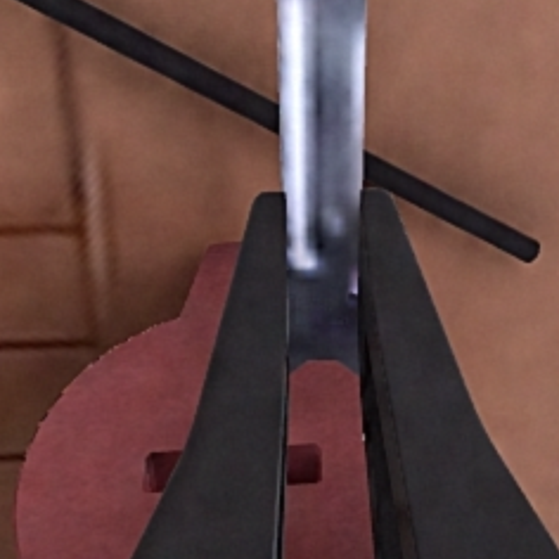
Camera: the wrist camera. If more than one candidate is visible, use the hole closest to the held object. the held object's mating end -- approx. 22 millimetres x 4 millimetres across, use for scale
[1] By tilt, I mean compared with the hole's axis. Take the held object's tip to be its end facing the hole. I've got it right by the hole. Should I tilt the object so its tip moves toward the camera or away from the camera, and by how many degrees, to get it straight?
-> Tip away from the camera, 3°
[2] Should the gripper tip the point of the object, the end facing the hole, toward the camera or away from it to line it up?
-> Away from it
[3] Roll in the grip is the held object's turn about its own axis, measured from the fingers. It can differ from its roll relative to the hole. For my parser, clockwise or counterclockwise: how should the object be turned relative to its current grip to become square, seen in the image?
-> counterclockwise
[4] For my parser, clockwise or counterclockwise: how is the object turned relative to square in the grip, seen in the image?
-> clockwise
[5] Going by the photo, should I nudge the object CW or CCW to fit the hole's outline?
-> Nudge it 2° CCW.
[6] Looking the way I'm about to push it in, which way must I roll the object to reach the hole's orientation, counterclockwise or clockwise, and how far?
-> Counterclockwise, 2°.
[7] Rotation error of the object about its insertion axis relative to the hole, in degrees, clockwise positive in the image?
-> +2
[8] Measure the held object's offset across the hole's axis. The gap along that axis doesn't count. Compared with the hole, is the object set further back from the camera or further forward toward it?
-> Further forward
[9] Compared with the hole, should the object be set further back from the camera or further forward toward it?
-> Further back
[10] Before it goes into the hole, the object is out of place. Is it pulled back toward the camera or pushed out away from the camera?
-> Pulled back
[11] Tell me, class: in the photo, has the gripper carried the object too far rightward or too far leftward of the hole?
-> It has carried it too far rightward.
